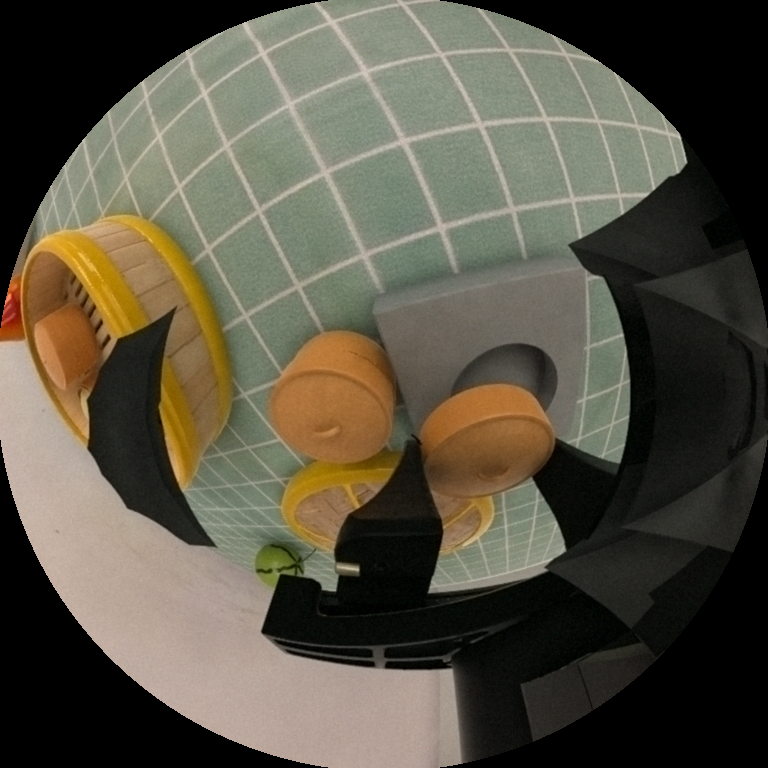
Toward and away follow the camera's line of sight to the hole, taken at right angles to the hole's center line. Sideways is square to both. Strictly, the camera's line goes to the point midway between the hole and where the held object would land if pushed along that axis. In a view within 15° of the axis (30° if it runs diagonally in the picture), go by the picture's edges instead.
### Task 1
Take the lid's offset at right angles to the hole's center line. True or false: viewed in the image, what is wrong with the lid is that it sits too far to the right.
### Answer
False

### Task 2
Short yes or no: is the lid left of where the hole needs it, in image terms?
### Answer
Yes

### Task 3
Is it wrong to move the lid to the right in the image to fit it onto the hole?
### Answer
No

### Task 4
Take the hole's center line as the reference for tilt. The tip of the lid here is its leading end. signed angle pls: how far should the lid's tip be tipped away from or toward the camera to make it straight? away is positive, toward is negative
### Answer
+2.9°

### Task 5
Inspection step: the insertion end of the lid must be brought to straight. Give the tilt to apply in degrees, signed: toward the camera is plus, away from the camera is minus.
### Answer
-2.9°
